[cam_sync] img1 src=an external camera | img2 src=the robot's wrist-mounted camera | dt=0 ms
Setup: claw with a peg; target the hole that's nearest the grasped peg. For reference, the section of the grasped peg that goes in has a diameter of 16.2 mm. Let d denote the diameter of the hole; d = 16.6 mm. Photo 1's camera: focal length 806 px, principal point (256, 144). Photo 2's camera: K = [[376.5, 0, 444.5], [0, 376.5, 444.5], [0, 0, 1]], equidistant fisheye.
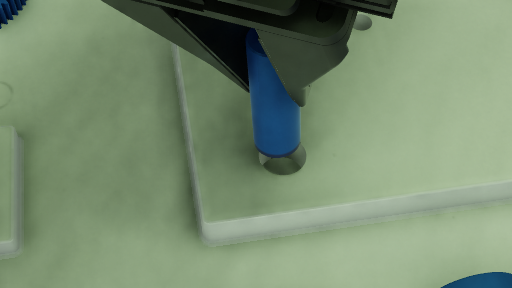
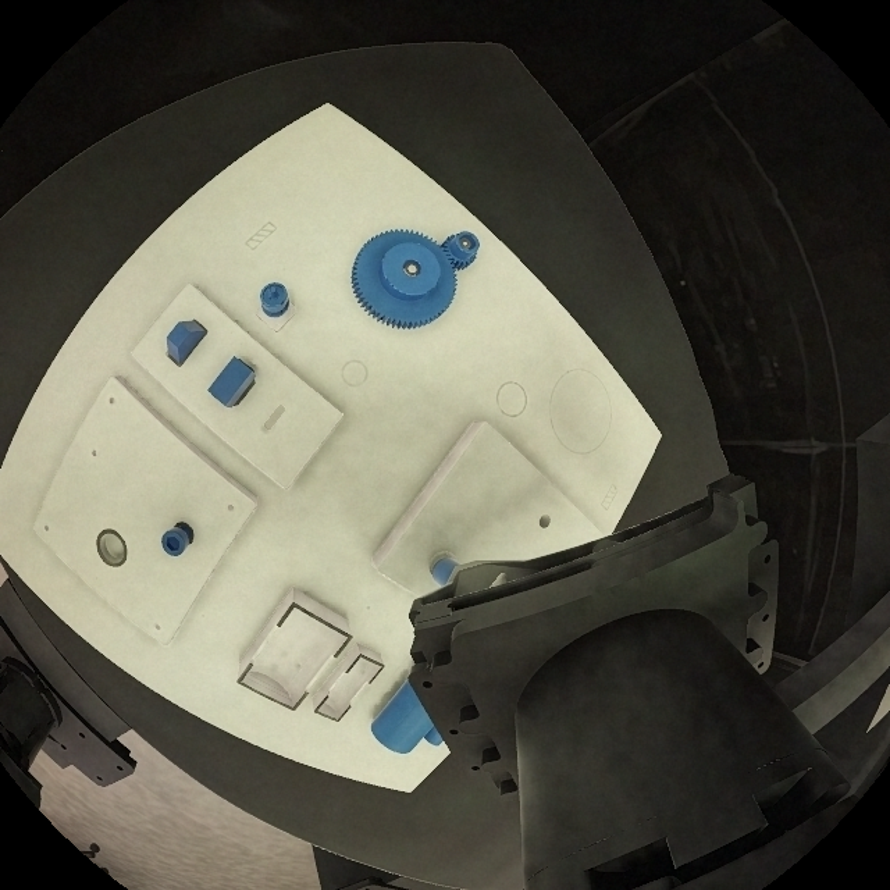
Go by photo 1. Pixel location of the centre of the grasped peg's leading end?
(277, 140)

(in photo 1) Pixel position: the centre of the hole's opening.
(282, 155)

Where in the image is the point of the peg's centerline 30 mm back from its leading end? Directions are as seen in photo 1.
(273, 81)

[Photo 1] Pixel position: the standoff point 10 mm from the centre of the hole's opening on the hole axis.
(283, 138)

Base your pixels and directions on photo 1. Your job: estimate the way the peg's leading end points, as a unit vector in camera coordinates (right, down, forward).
[0.06, 0.62, 0.78]

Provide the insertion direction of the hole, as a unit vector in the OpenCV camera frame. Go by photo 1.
[-0.01, 0.58, 0.82]

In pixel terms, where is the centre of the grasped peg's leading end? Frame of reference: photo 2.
(445, 571)

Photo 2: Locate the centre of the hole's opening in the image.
(443, 565)

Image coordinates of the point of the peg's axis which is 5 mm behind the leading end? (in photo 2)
(449, 573)

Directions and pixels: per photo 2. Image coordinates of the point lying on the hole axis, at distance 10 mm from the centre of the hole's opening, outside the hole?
(449, 570)

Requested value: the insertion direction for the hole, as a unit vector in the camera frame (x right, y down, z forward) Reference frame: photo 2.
[-0.37, -0.03, 0.93]

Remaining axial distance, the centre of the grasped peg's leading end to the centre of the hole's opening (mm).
12 mm

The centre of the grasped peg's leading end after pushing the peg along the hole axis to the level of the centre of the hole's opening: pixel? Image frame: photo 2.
(438, 564)

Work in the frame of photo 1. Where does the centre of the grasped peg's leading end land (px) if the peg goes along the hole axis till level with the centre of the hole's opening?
(276, 159)

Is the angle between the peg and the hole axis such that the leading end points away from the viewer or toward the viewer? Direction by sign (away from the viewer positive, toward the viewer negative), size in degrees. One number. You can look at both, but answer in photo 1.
-3

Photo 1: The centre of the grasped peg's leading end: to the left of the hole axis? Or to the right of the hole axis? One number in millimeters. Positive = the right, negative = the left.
-2

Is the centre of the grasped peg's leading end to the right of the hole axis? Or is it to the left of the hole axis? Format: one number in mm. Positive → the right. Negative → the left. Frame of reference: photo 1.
-2

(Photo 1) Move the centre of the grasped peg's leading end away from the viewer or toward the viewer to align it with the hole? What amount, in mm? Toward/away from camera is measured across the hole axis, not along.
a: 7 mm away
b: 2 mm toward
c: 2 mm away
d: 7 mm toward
c

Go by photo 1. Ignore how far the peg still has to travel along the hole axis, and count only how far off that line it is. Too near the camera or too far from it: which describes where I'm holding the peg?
Too near the camera.

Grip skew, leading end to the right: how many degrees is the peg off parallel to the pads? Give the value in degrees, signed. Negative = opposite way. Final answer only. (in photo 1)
0

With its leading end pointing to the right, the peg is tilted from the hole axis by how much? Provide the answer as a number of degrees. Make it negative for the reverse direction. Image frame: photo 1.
4
